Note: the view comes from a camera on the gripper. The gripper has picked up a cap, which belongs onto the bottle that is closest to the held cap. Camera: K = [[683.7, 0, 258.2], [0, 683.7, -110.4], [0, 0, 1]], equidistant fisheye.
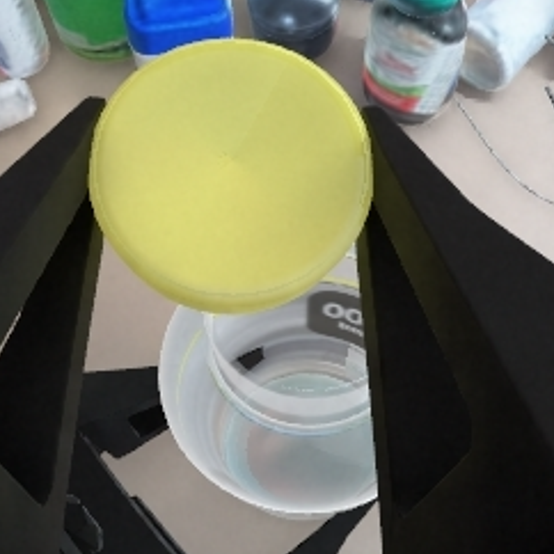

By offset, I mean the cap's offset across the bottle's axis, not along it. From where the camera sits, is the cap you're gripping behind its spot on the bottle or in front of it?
Behind

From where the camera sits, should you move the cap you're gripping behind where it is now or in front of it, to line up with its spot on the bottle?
In front

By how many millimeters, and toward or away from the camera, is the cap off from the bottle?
16.0 mm away from the camera.

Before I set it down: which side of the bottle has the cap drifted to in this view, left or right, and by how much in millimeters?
Left, 11.3 millimeters

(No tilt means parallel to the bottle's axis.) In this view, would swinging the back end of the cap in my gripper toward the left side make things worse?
No

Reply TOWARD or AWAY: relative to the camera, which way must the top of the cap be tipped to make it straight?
AWAY

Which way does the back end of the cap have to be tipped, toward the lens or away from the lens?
Away from the lens
